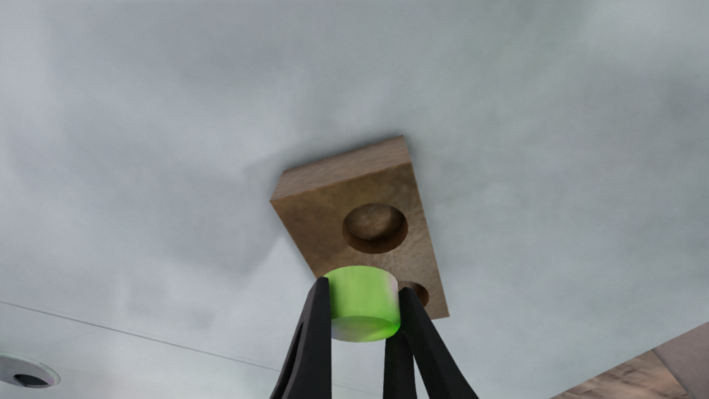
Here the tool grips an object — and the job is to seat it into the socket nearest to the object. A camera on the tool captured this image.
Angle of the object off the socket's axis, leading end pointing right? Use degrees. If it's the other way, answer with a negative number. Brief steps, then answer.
Leading end at [358, 285]
10 mm back along its center line: [358, 310]
If it were straight, that would be at [358, 307]
The difference has a component of 0.0 px left
At about 2.72 px/mm, that's 0.0 / 2.72 = 0.0 mm
Its tail end leans asin(0.0 / 10) = 0° that way
So: 0
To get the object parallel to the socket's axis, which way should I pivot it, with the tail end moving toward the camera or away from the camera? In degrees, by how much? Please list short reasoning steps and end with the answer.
If it were straight, the object would be seen about 51° from end-on
It's seen about 64° from end-on
Its tail end leans 64 - 51 = 13° away from the camera, so its leading end points toward the camera
So: Toward, 13°
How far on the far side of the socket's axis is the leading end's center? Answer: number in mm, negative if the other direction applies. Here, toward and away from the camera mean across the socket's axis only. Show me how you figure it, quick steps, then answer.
Leading end at [358, 285], socket at [374, 230]
Gap along the axis ≈ 28.1 mm
Pushed straight in, it lands at [359, 237]
Its miss has a component of 7.0 px away from the camera
Scale that way ≈ 1.62 px/mm
Offset = 7.0 / 1.62 = 4.3 mm
So: 4.3
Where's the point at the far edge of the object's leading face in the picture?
[359, 301]
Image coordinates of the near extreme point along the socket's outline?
[374, 202]
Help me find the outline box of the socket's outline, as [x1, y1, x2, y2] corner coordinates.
[341, 202, 408, 254]
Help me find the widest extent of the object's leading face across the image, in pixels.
77 px
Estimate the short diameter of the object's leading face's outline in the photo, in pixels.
36 px
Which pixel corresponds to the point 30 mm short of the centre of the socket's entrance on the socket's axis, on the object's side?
[378, 281]
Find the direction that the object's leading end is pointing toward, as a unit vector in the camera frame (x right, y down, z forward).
[0.01, -0.73, 0.68]
